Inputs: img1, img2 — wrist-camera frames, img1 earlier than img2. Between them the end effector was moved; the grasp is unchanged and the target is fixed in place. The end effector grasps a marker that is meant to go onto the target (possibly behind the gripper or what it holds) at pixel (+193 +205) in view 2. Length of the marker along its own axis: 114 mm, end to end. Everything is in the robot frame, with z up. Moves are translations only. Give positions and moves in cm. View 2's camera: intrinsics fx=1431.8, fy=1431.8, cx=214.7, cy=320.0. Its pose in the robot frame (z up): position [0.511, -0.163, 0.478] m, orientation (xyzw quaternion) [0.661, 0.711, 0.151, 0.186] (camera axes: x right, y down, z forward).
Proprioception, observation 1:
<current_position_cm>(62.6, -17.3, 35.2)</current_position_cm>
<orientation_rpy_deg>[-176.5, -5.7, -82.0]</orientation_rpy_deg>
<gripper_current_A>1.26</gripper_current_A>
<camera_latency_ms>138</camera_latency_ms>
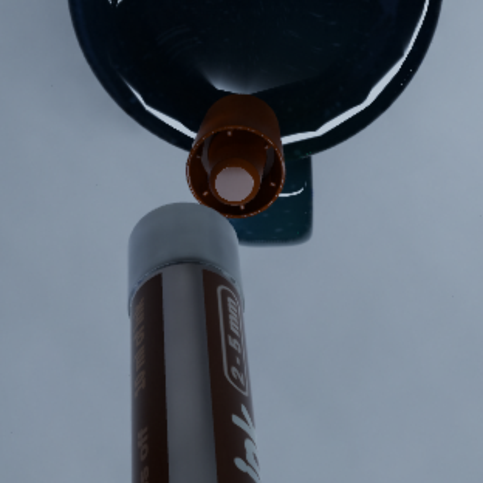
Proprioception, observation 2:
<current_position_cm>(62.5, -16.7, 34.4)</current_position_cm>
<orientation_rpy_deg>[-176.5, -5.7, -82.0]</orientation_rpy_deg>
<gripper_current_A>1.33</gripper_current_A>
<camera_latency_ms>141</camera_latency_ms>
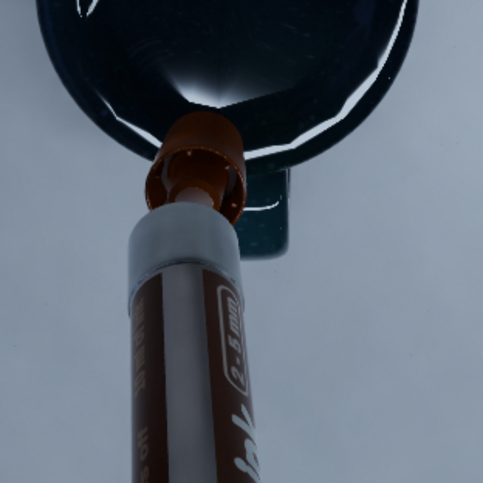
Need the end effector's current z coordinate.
34.4 cm
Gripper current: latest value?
1.33 A
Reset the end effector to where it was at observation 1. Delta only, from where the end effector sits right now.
(0.1, -0.6, 0.8)
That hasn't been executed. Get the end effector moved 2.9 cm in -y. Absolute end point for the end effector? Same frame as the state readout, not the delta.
(62.5, -19.6, 34.4)
